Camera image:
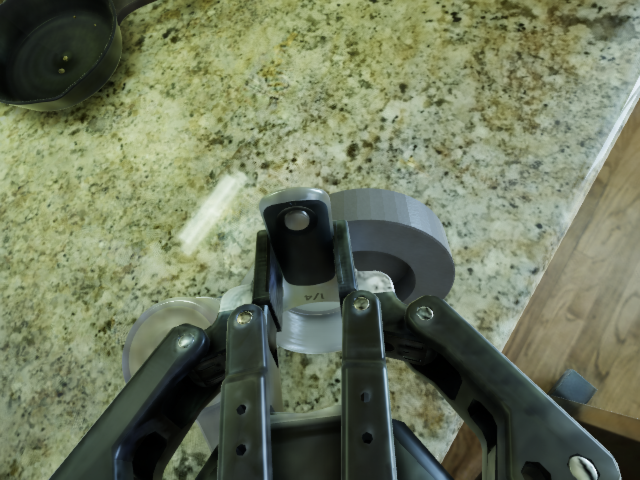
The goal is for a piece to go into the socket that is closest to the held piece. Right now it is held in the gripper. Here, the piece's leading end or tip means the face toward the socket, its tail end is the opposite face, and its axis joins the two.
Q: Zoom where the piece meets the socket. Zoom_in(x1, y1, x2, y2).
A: zoom_in(150, 90, 530, 470)
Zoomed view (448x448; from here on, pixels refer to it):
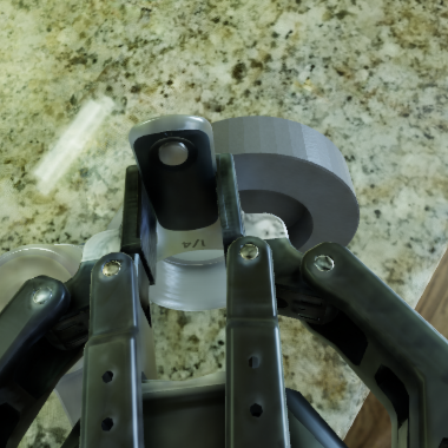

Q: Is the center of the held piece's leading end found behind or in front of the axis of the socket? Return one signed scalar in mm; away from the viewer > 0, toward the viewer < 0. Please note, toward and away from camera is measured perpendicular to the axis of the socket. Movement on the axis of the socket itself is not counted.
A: -5

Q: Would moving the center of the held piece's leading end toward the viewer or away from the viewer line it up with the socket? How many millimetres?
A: away, 5 mm

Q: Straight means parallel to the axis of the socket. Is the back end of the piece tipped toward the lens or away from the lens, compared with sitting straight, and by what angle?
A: Away from the lens, 2°

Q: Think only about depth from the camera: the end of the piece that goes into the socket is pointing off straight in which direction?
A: Toward the camera

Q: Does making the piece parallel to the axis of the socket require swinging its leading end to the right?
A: yes

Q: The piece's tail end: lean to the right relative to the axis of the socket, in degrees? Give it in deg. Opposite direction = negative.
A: +6

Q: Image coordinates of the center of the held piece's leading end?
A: [199, 237]

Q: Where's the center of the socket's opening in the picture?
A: [251, 229]

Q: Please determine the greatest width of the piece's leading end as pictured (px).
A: 107 px

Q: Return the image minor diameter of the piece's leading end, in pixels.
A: 60 px

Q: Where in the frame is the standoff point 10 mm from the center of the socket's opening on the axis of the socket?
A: [252, 245]

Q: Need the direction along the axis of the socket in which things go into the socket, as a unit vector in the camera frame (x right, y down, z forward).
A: [0.04, -0.72, 0.69]

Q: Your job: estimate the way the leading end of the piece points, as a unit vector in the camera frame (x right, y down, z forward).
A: [-0.06, -0.74, 0.67]

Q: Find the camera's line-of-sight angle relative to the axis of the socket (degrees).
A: 53 degrees

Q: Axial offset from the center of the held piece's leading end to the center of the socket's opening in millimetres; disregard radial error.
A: 8 mm

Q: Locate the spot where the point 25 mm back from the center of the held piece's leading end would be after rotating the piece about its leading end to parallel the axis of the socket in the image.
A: [197, 281]

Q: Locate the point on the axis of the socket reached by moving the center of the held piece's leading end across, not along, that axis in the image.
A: [252, 242]

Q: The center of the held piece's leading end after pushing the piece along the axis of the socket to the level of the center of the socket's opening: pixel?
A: [200, 224]
